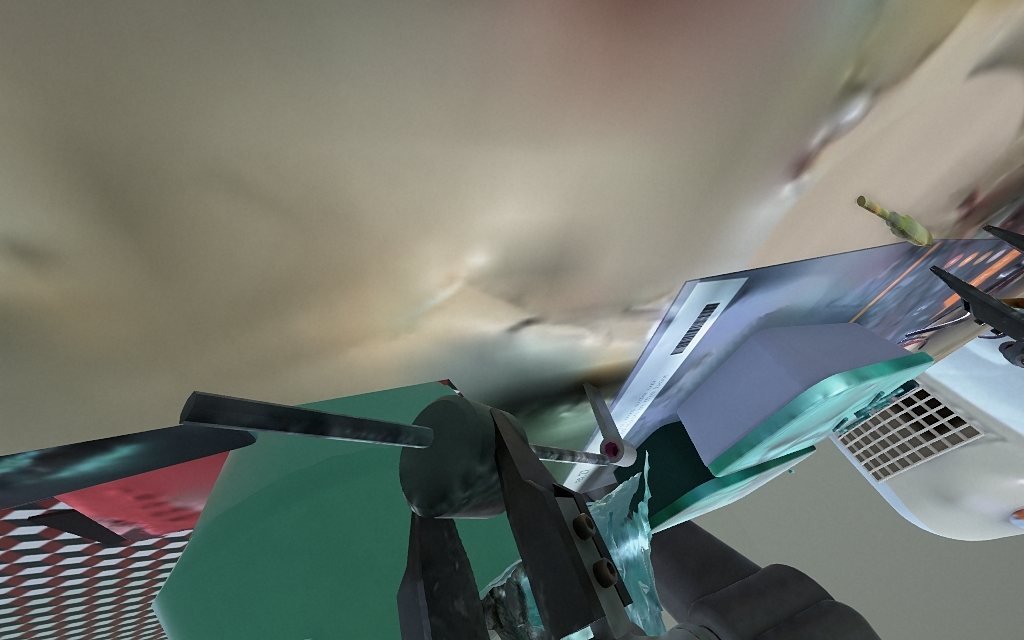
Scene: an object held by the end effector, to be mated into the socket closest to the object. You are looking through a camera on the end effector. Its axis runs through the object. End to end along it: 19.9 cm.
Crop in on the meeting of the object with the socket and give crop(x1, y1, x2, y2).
crop(540, 410, 640, 510)
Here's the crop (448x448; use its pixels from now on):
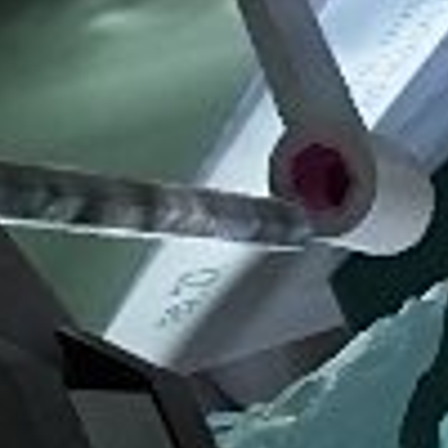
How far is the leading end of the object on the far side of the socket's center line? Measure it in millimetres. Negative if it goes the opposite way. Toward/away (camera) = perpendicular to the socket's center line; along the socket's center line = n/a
-2.2
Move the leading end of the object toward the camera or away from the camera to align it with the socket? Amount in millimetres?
away, 2.2 mm
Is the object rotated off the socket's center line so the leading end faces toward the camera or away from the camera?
toward
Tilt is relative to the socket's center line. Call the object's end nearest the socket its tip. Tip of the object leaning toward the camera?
Yes
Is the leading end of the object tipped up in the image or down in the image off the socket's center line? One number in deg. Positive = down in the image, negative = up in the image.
0
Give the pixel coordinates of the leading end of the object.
(290, 226)
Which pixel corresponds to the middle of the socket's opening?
(321, 177)
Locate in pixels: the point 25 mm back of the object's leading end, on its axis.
(200, 202)
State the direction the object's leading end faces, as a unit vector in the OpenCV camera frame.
[0.61, 0.38, 0.69]
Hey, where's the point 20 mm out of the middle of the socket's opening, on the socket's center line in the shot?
(260, 157)
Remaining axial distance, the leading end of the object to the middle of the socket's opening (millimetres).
12.2 mm
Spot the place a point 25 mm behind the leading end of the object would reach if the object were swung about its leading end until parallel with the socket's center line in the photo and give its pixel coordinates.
(206, 205)
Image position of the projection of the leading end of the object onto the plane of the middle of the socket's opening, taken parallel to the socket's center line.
(326, 236)
